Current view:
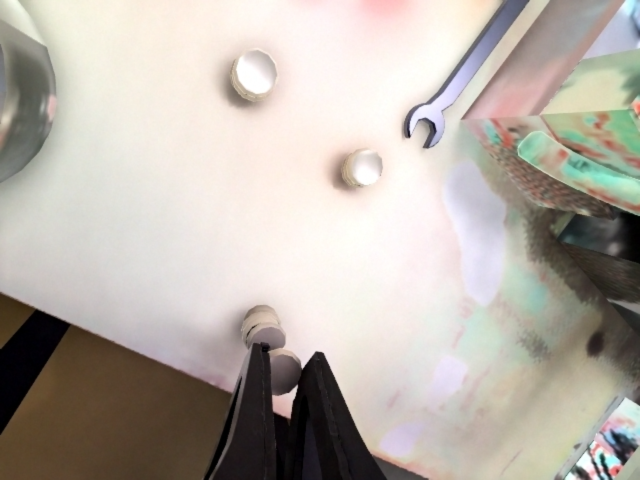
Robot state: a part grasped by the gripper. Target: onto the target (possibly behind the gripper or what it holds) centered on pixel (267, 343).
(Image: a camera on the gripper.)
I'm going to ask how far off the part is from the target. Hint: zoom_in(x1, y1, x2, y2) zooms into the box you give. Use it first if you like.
zoom_in(230, 290, 330, 390)
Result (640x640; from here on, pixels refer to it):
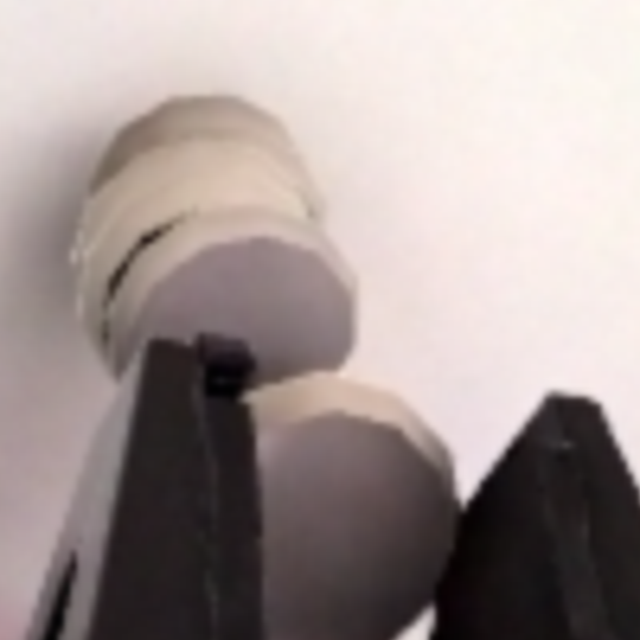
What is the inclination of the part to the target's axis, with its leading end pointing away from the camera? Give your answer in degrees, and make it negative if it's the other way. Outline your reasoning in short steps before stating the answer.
If it were straight, the part would be seen about 37° from end-on
It's seen about 24° from end-on
Its rear end leans 37 - 24 = 13° toward the camera, so its leading end points away from the camera
Answer: 13
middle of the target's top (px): [241, 341]
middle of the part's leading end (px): [309, 510]
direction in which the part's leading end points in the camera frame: [-0.29, -0.05, 0.96]
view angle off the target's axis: 33°
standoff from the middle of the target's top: 18.4 mm
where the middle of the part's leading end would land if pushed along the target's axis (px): [244, 339]
